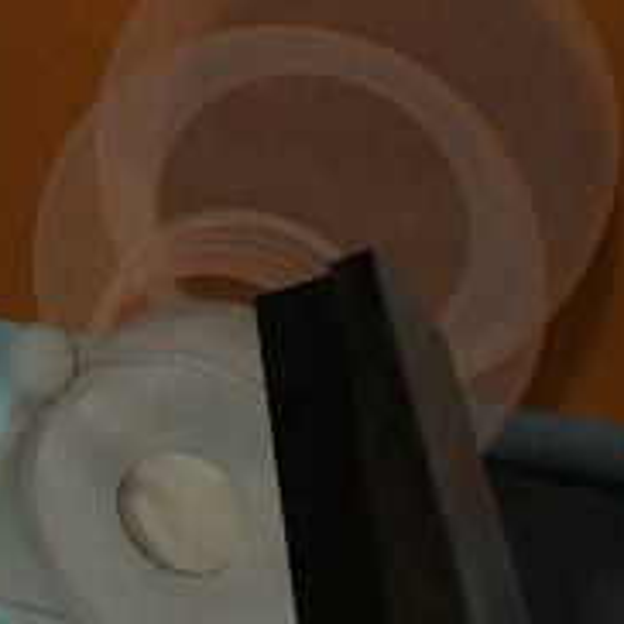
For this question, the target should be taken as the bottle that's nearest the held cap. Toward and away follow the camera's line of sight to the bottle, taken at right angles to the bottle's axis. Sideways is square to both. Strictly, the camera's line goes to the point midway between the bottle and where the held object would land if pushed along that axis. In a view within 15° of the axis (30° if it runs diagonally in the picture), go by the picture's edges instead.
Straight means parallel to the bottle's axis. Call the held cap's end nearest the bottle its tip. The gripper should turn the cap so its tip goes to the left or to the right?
So the tip goes to the left.

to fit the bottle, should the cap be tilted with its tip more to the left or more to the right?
left

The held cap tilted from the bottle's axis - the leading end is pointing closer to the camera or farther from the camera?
Farther

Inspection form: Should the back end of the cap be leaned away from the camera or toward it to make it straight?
The back end should be leaned 3.3° away from the camera.

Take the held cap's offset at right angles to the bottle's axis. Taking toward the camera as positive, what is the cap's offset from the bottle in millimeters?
-1.9 mm

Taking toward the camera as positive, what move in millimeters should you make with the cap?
1.9 mm

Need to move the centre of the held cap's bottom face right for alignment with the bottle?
No

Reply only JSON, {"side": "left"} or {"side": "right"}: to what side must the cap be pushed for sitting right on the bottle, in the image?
{"side": "left"}

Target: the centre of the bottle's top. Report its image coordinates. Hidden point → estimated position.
(219, 398)

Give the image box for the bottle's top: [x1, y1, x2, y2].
[82, 261, 366, 528]

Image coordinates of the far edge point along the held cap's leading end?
(157, 577)

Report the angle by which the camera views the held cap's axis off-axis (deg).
30.3°

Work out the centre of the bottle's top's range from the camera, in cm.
16.8 cm

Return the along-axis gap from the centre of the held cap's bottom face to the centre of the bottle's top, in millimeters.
8.1 mm

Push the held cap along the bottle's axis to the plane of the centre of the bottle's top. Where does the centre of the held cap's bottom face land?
(234, 421)

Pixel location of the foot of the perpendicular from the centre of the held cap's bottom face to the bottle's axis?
(202, 430)
